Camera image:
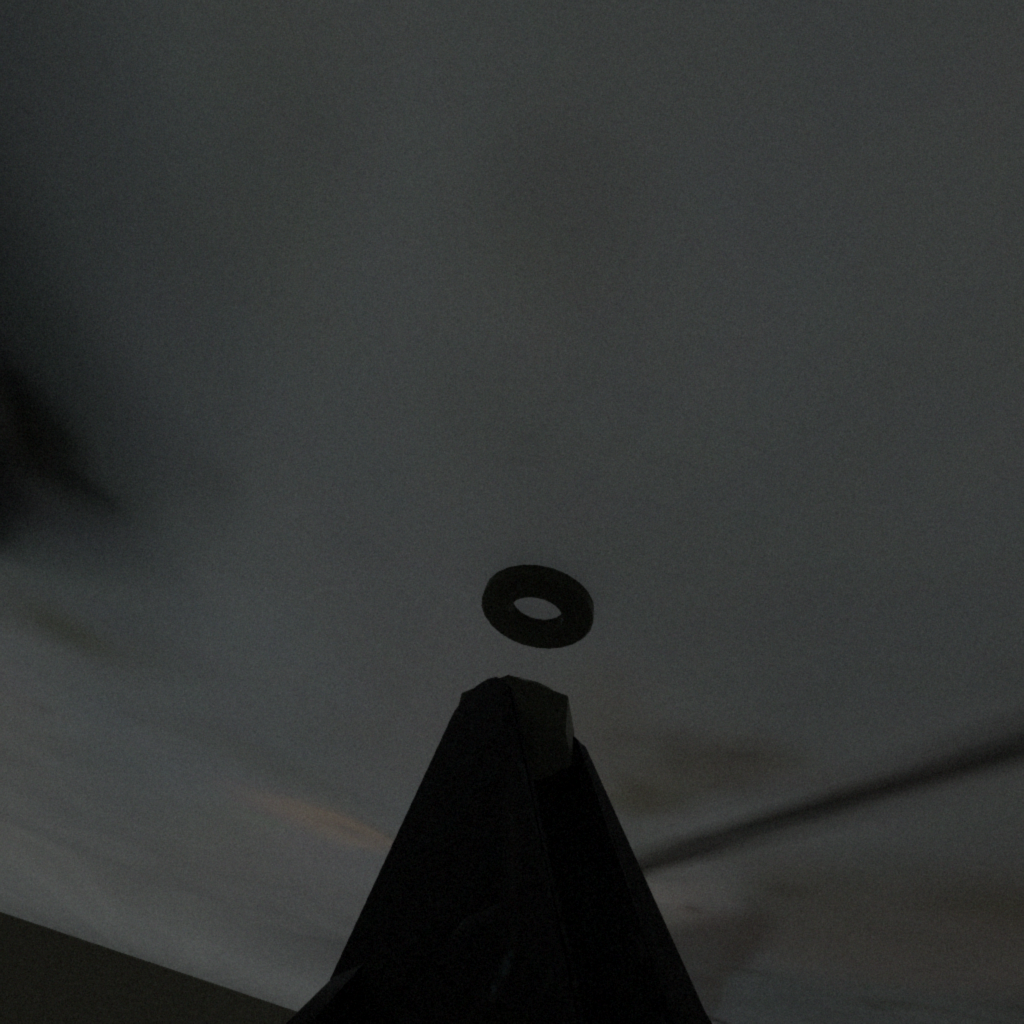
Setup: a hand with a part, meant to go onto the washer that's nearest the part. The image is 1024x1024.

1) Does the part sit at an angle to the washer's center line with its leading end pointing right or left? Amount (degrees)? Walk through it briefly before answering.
Leading end at (519, 706)
10 mm back along its center line: (508, 782)
If it were straight, that would be at (503, 783)
The difference has a component of 4.8 px right
At about 8.42 px/mm, that's 4.8 / 8.42 = 0.6 mm
Its rear end leans asin(0.6 / 10) = 3° that way, so its leading end points left
So: left, 3°
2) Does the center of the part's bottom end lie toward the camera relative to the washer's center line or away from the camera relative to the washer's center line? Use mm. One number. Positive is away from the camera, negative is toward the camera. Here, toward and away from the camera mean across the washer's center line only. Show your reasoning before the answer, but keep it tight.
Leading end at (519, 706), washer at (535, 615)
Gap along the axis ≈ 14.3 mm
Pushed straight on, it lands at (537, 622)
Its miss has a component of 6.3 px away from the camera
Scale that way ≈ 3.99 px/mm
Offset = 6.3 / 3.99 = 1.6 mm
So: 1.6
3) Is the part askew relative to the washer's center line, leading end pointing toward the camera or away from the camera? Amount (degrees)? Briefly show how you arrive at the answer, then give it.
If it were straight, the part would be seen about 62° from end-on
It's seen about 58° from end-on
Its rear end leans 62 - 58 = 4° toward the camera, so its leading end points away from the camera
So: away, 4°
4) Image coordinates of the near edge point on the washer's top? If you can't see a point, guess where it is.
(543, 578)
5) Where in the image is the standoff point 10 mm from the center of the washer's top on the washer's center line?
(523, 672)
